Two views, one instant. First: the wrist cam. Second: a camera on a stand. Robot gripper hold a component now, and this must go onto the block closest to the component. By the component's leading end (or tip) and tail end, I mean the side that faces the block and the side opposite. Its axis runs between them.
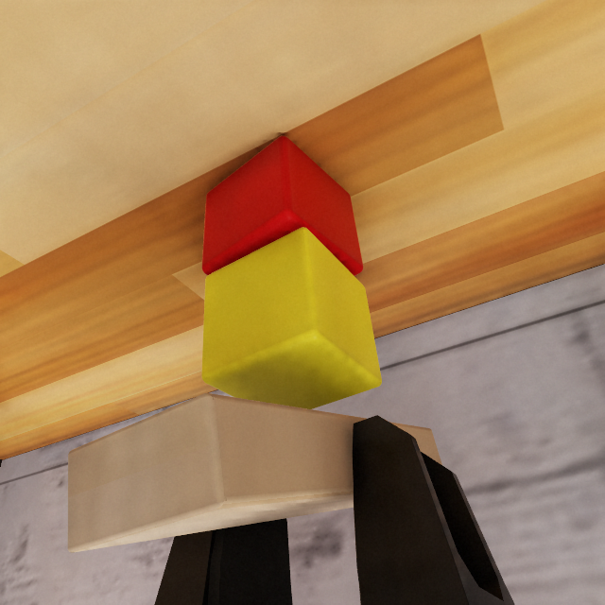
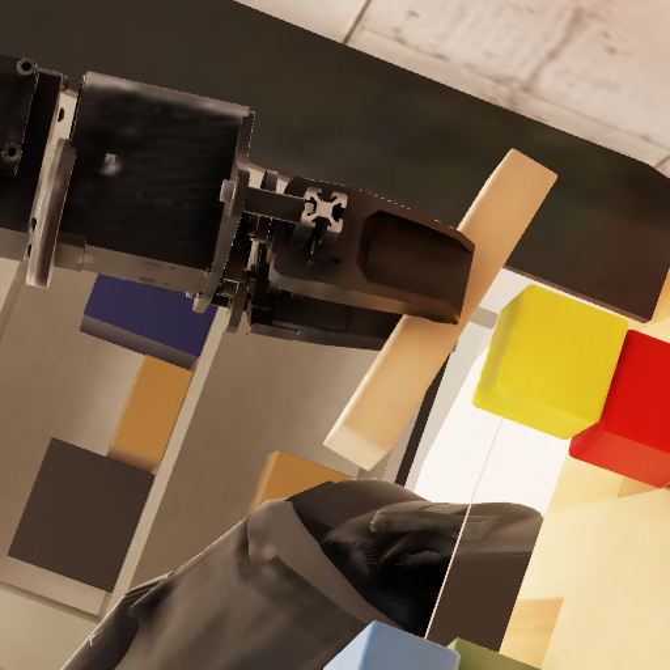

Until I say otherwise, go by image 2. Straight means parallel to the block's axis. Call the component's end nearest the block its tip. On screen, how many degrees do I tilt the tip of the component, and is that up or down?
12°, up

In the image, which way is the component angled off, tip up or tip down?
Tip down

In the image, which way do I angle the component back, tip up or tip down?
Tip up

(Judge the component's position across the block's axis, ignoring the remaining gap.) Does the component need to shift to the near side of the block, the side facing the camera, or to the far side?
far

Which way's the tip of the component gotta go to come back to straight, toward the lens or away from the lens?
Away

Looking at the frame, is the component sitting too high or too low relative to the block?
Too high

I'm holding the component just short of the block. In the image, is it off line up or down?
up

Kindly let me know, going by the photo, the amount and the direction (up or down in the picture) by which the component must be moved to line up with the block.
Down, 2.0 mm
